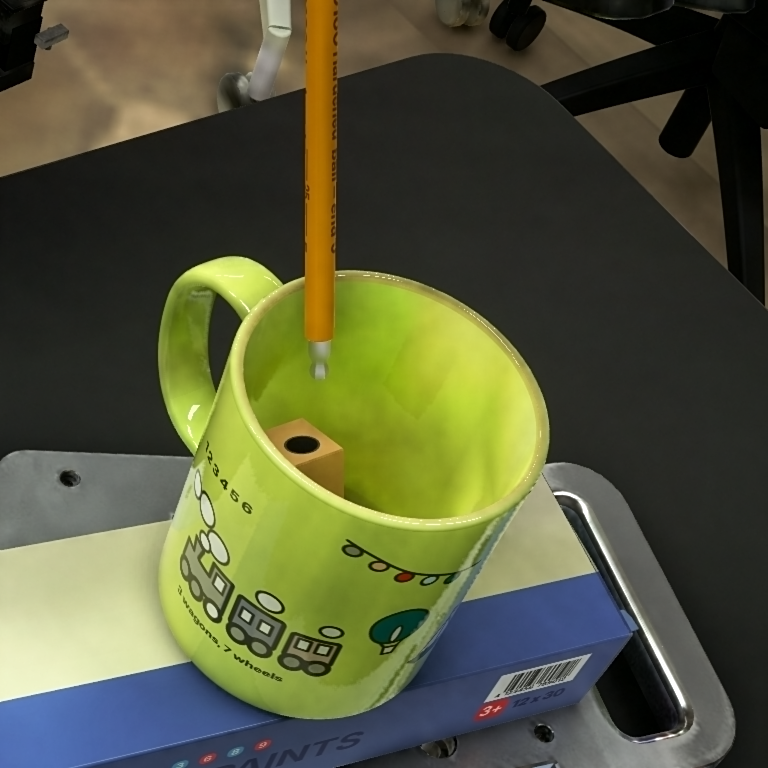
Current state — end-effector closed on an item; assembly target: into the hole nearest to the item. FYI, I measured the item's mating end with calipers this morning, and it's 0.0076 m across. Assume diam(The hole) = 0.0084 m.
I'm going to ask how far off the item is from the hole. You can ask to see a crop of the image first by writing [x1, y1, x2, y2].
[180, 250, 450, 520]
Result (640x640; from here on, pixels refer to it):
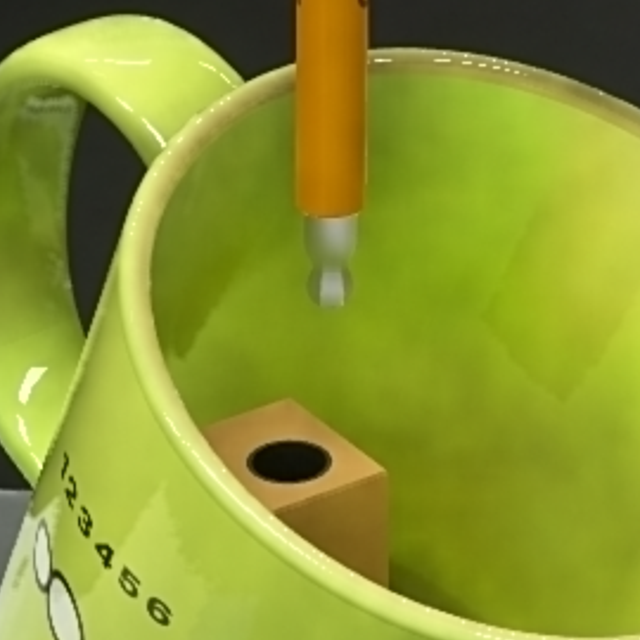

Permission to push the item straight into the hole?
Not yet. Tilt the item's rear end 6 deg nearer to the camera, pivoting on its leading end. Shift the item 0.48 cm to the left and 0.18 cm further from the camera. Then slide it straight in.
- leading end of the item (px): (329, 302)
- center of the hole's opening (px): (289, 461)
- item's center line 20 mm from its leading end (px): (331, 130)
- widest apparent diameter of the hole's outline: 75 px
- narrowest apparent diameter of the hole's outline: 39 px
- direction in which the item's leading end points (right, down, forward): [-0.02, 0.92, 0.39]
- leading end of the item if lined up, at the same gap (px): (285, 295)
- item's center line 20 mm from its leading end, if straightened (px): (327, 138)
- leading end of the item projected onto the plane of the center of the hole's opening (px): (332, 469)
